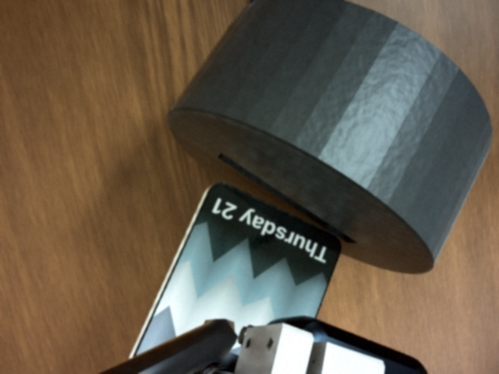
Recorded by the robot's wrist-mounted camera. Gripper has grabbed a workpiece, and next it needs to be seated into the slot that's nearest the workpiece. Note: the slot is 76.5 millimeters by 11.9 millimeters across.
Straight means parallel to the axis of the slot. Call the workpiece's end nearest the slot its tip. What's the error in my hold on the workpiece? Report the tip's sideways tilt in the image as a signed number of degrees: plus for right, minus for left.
-8°

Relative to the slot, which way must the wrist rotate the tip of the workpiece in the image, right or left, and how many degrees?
Right, 8 degrees

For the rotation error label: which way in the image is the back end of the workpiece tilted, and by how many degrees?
Right, 8°

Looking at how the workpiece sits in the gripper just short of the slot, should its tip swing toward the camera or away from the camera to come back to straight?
Its tip should swing 2° away from the camera.

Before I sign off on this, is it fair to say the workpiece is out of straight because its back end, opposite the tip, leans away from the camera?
Yes
